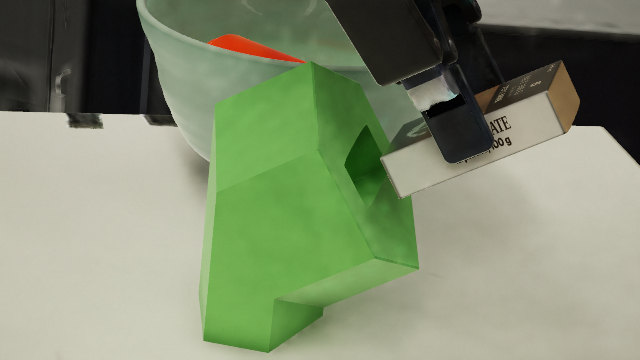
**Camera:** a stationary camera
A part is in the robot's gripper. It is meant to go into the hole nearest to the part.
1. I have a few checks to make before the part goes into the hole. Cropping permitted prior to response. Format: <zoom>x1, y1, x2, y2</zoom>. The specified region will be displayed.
<zoom>310, 0, 640, 330</zoom>
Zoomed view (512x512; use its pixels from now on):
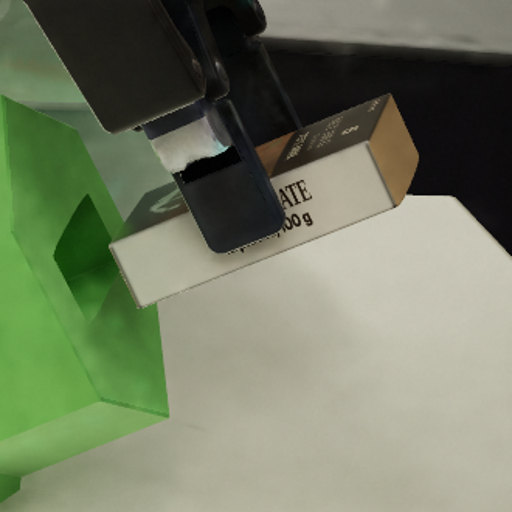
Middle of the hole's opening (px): x=88, y=257
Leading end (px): x=141, y=251
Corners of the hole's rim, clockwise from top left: x=86, y=190, x=123, y=262, x=90, y=328, x=51, y=253
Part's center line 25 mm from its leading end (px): x=225, y=218
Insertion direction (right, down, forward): [-0.87, 0.37, 0.33]
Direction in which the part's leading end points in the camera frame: [-0.87, 0.35, 0.34]
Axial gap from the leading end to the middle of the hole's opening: 1.23 cm
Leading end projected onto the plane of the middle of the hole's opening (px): x=101, y=268
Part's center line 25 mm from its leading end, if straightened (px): x=225, y=216
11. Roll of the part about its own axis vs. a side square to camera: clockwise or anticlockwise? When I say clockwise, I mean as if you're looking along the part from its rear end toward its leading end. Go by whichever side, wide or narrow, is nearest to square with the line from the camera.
Anticlockwise
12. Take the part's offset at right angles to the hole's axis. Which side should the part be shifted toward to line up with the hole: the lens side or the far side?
the lens side
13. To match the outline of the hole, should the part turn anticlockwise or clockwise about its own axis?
Anticlockwise
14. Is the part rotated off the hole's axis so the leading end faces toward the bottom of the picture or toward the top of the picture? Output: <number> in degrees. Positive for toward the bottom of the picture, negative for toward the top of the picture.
-1
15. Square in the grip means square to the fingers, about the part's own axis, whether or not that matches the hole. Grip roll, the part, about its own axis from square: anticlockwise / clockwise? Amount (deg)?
2° clockwise
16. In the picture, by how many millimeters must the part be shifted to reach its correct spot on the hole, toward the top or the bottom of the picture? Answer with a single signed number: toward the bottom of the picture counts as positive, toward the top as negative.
-4.1 mm
